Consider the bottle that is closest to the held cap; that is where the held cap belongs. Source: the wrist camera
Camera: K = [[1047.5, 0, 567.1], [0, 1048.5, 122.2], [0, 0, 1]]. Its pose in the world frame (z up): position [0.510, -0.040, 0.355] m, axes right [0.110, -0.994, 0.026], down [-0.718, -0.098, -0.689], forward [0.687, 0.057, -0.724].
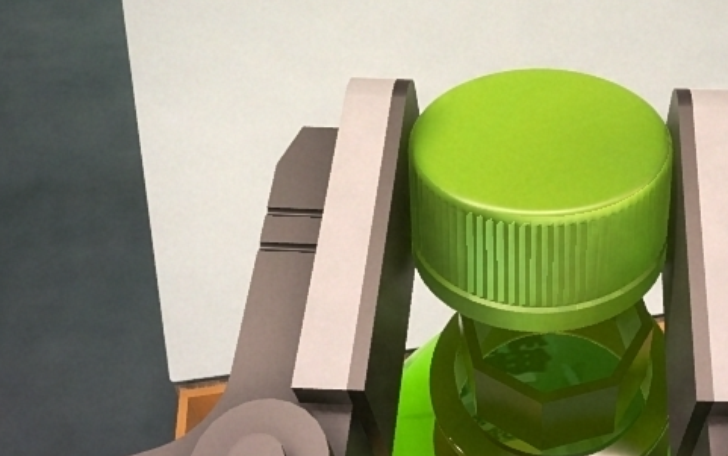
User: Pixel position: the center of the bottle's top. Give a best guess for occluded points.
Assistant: (555, 314)
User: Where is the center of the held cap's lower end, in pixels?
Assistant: (539, 241)
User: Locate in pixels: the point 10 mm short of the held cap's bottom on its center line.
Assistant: (540, 174)
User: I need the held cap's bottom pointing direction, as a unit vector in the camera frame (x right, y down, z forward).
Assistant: [-0.02, 0.83, 0.56]
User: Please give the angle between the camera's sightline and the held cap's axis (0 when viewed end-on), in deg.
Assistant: 49°
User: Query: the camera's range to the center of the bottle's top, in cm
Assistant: 13.5 cm
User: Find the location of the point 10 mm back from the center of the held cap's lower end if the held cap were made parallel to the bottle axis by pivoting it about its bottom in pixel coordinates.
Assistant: (540, 187)
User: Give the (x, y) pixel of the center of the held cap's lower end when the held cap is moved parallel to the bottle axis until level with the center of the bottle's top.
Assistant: (539, 299)
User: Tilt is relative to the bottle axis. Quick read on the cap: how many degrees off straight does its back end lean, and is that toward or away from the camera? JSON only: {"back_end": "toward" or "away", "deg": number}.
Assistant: {"back_end": "away", "deg": 12}
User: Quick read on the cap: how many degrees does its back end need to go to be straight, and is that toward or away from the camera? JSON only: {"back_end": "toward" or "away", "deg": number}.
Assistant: {"back_end": "toward", "deg": 12}
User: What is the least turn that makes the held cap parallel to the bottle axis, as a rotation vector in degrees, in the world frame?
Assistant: [1, -12, 0]
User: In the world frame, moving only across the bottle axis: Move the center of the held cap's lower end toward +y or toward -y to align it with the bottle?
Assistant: -y
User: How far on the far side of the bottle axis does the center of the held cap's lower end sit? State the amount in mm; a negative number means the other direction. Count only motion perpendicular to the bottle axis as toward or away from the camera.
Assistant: +2
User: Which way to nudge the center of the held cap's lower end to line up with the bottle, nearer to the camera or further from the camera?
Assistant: Nearer
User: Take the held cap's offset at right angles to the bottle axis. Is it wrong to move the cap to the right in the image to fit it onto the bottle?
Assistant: No
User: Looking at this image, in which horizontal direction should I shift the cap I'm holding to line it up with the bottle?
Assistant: To the right.
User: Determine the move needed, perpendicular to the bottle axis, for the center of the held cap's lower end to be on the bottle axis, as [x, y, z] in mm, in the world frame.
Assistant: [-2.1, -2.3, 0.0]
